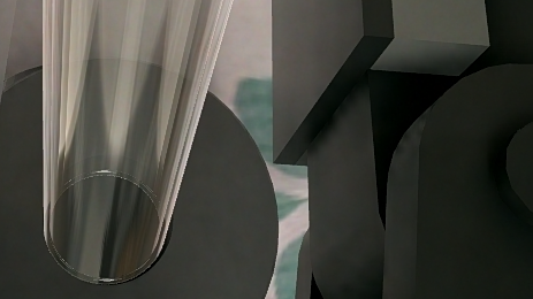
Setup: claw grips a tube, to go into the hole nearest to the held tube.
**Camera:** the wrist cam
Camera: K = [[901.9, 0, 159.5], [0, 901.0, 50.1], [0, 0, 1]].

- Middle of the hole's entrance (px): (108, 218)
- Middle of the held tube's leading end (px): (105, 225)
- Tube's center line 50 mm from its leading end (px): (128, 55)
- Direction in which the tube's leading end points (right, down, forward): [-0.10, 0.55, 0.83]
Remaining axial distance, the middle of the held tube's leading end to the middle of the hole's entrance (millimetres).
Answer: Can't tell exactly when looking along the axis: roughly 0 to 13 mm. A side view would settle it.
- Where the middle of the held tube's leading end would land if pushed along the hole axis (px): (104, 230)
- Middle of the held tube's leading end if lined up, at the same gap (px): (109, 213)
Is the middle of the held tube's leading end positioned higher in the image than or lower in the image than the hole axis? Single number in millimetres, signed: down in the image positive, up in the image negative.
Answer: 2.0
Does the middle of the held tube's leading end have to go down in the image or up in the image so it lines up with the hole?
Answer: Up
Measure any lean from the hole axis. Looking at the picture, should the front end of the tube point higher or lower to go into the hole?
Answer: higher
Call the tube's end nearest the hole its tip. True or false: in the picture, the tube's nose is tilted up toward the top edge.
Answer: False
